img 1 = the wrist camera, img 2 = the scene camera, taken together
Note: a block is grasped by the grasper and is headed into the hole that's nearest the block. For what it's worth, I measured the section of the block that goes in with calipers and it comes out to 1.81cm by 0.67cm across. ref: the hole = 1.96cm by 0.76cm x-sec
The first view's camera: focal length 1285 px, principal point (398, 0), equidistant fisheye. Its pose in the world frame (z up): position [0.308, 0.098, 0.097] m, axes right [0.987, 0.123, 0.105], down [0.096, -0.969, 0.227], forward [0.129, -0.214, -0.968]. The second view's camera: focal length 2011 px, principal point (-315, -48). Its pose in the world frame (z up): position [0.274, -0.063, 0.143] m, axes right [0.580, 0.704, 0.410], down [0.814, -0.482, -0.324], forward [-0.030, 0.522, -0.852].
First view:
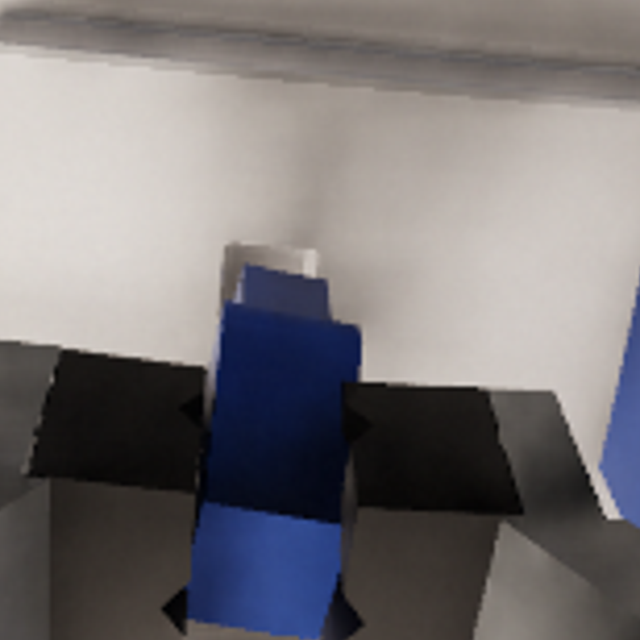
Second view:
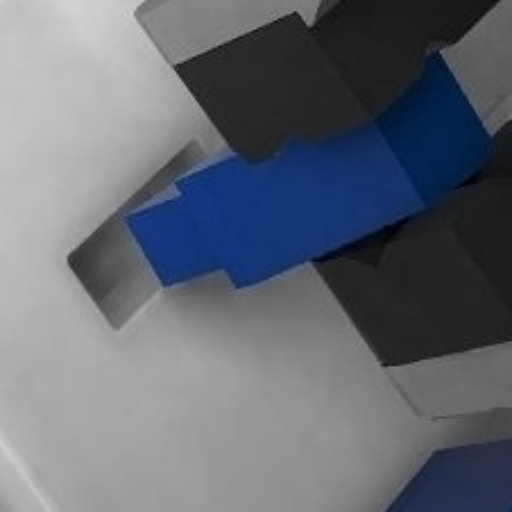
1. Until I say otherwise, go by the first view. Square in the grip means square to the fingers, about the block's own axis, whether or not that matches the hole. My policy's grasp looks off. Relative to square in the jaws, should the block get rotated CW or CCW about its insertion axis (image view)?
CCW
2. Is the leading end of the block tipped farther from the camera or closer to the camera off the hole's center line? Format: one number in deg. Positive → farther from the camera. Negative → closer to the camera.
0
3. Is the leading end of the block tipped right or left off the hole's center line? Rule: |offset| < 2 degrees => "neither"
neither
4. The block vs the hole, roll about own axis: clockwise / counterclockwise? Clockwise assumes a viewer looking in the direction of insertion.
clockwise
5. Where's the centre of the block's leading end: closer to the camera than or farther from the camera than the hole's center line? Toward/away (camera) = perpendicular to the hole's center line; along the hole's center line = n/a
closer
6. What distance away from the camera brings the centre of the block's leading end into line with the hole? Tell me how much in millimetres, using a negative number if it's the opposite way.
+1.6
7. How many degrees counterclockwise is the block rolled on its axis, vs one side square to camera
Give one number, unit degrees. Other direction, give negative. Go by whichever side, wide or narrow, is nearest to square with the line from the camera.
-12
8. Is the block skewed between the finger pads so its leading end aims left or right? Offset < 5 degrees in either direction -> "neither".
neither
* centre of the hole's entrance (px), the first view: (261, 351)
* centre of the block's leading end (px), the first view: (261, 371)
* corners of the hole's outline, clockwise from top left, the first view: (224, 242), (317, 250), (295, 450), (208, 444)
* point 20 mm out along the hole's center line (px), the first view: (263, 485)
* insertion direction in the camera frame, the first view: [-0.10, -0.23, 0.97]
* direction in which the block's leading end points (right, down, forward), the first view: [-0.10, -0.23, 0.97]
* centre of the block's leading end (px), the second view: (212, 204)
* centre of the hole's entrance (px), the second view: (158, 231)
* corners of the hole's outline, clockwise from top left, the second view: (65, 258), (196, 136), (246, 205), (117, 332)
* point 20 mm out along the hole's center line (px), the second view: (312, 179)
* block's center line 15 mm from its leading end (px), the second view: (332, 161)
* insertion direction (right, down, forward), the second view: [-0.41, 0.32, 0.85]
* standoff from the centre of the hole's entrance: 6.3 mm
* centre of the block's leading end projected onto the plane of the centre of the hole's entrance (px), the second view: (167, 220)
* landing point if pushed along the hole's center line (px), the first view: (260, 334)
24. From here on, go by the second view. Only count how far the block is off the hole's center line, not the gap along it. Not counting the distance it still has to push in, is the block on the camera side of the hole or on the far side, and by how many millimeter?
On the far side, 1.4 mm.
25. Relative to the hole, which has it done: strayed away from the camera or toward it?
away
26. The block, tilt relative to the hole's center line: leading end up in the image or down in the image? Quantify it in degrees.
0 degrees
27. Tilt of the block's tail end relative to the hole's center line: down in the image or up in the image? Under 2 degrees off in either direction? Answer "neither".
neither
